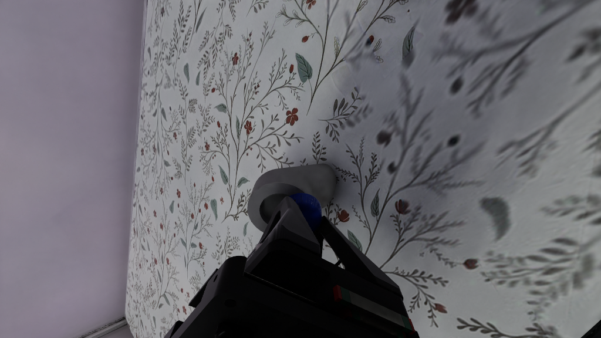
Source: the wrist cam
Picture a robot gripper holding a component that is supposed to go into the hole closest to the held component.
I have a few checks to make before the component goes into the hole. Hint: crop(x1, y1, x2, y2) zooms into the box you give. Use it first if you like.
crop(240, 120, 400, 280)
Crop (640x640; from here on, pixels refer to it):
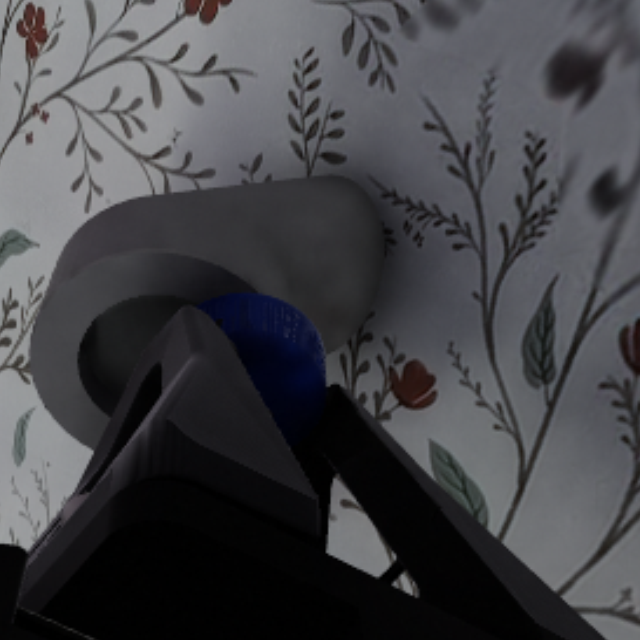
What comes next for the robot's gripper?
Tilt the component's tail end 4° toward the camera, pivoting on its leading end. Move the component 15.7 mm left and 4.7 mm away from the camera. Then slide it straight in.
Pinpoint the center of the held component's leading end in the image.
x=244, y=358
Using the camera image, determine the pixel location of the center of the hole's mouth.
x=161, y=366
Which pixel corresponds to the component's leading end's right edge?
x=324, y=363
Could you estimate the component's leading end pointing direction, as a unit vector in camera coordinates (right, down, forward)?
[0.00, -0.48, 0.87]
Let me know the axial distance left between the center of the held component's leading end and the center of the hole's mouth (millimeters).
1.8
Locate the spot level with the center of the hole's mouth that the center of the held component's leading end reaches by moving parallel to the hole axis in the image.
x=244, y=352
